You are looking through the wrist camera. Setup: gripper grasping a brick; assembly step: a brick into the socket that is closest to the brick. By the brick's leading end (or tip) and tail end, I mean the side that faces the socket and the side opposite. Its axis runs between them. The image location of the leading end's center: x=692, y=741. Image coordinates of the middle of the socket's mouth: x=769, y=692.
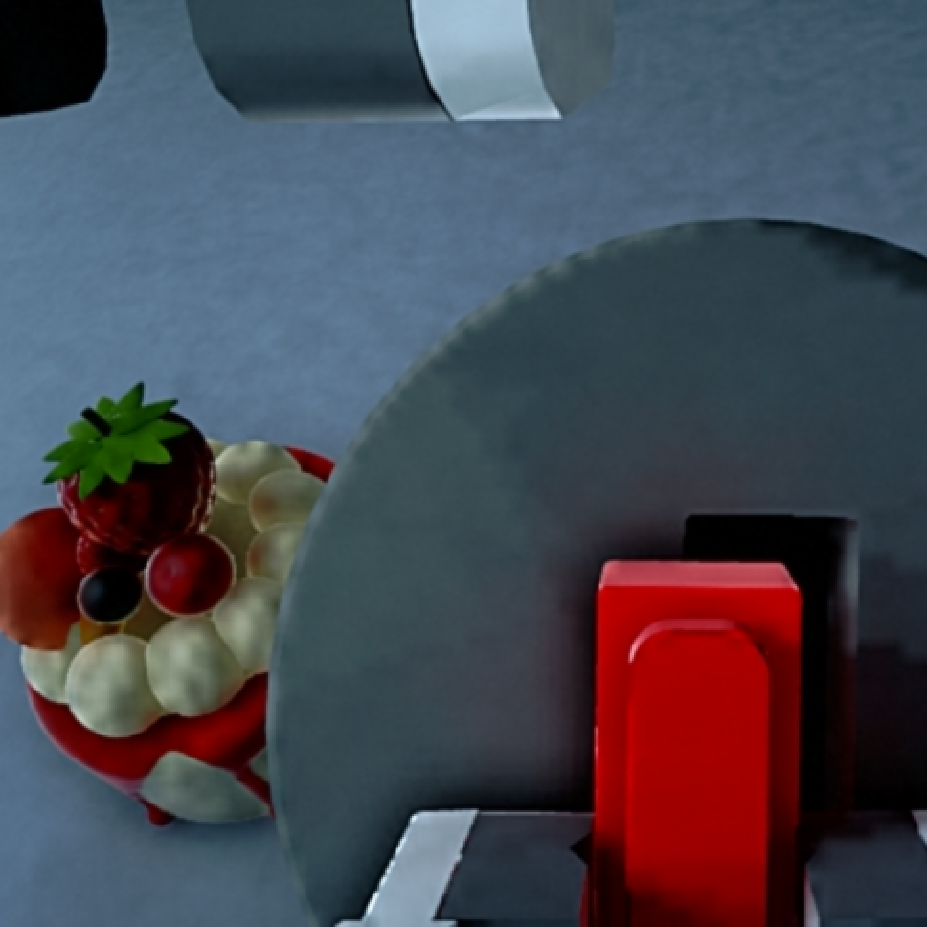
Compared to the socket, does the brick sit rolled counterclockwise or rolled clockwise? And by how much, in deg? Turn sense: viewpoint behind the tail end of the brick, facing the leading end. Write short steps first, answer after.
Across its leading end, its midline runs from x=601, y=740 to x=784, y=742
Matched to the socket, that would run from x=601, y=738 to x=784, y=745
So it's rolled about 1° counterclockwise
Answer: Counterclockwise, 1°
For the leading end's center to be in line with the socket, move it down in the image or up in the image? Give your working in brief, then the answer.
Leading end at x=692, y=741, socket at x=769, y=692
Gap along the axis ≈ 2.7 mm
Pushed straight in, it lands at x=686, y=732
Its miss has a component of 36.4 px down in the image
Scale that way ≈ 11.16 px/mm
Offset = 36.4 / 11.16 = 3.3 mm
Answer: Up
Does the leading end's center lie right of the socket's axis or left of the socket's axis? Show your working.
Leading end at x=692, y=741, socket at x=769, y=692
Gap along the axis ≈ 2.7 mm
Pushed straight in, it lands at x=686, y=732
Its miss has a component of 82.7 px left
Scale that way ≈ 10.7 px/mm
Offset = 82.7 / 10.7 = 7.7 mm
Answer: Left
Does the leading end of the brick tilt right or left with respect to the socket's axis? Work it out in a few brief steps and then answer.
Leading end at x=692, y=741
10 mm back along its center line: x=697, y=788
If it were straight, that would be at x=718, y=780
The difference has a component of 21.1 px left
At about 12.56 px/mm, that's 21.1 / 12.56 = 1.7 mm
Its tail end leans asin(1.7 / 10) = 10° that way, so its leading end points right
Answer: Right
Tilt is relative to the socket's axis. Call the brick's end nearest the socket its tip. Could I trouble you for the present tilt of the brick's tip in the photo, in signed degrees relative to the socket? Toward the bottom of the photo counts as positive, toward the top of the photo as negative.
-3°
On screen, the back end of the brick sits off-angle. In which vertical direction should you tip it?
Up
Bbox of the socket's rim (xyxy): [674, 514, 859, 876]
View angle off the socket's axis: 21°
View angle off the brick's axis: 20°
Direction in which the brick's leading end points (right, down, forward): [0.00, 0.00, 1.00]
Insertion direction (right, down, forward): [-0.17, 0.06, 0.98]
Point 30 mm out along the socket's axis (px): x=901, y=812
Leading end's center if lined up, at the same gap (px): x=777, y=700
